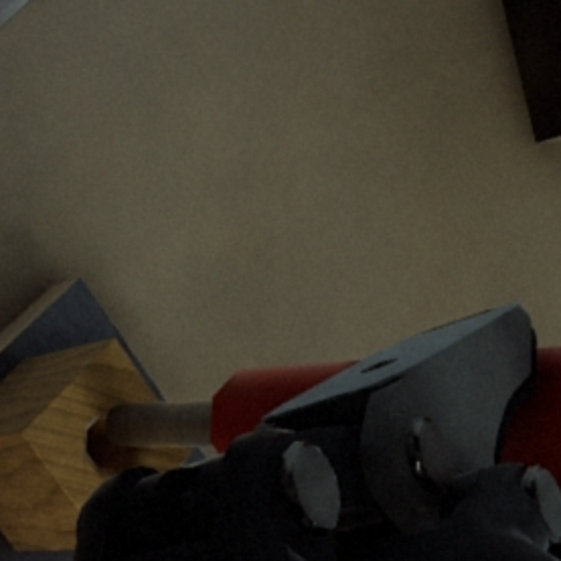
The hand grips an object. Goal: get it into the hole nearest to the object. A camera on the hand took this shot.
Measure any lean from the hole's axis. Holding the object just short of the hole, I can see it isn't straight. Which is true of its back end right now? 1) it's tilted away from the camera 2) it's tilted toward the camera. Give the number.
2
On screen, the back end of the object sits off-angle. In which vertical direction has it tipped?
Down
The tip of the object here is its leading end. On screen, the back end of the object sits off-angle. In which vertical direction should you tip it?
Up
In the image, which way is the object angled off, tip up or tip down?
Tip up
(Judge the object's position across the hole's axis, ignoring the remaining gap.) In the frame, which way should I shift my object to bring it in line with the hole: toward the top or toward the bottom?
bottom
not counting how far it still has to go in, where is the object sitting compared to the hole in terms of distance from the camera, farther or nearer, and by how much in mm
farther, 2.1 mm
